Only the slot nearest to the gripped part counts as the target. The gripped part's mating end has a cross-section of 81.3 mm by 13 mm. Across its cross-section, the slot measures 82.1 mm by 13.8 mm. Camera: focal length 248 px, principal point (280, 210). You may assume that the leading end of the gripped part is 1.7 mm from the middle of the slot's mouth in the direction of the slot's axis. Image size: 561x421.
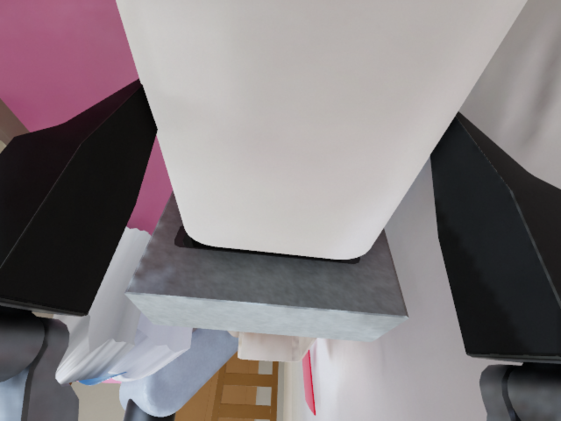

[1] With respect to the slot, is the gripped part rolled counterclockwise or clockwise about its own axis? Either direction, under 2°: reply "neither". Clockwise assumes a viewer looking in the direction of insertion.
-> neither

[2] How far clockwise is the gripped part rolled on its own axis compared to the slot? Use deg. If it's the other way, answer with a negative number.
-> 0.9

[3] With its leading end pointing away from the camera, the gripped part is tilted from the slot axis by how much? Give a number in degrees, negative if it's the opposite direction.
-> 0.7

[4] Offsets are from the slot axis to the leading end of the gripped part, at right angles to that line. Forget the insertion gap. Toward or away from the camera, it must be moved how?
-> Away from the camera

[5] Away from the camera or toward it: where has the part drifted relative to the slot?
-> Toward it

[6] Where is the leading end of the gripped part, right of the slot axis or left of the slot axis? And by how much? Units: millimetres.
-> 4 mm right

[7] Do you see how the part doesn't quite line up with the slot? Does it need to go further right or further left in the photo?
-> It needs to go further left.

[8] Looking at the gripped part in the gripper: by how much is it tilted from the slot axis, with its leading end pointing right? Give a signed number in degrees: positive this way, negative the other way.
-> 0.7
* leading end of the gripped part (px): (277, 245)
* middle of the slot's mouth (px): (269, 242)
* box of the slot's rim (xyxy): [180, 222, 353, 262]
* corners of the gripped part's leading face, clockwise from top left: (209, 228), (345, 243), (348, 262), (203, 247)
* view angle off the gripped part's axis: 32.1°
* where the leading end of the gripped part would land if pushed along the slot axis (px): (277, 246)
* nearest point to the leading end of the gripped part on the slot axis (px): (270, 240)
